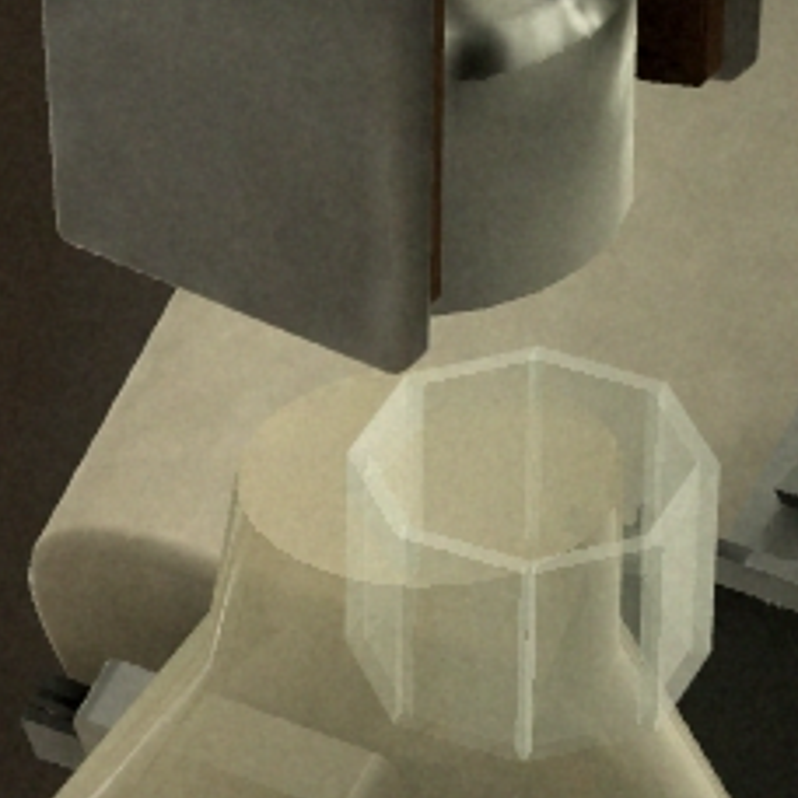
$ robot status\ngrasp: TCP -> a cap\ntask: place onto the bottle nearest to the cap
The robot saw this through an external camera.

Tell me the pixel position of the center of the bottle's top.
[534, 456]
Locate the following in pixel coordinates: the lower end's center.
[403, 180]
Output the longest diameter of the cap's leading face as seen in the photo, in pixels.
459 px
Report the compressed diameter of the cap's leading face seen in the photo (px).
267 px
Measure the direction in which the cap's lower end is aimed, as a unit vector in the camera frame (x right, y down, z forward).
[0.06, 0.78, 0.62]
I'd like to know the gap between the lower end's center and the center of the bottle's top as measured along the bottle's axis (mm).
22.2 mm
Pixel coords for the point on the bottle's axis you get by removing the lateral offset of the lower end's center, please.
[542, 186]
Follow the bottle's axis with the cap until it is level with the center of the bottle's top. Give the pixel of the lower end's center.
[399, 450]
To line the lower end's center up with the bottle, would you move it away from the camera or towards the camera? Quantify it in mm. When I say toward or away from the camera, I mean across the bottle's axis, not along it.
Towards, 0.4 mm
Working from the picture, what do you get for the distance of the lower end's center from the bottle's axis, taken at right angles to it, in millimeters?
9.0 mm
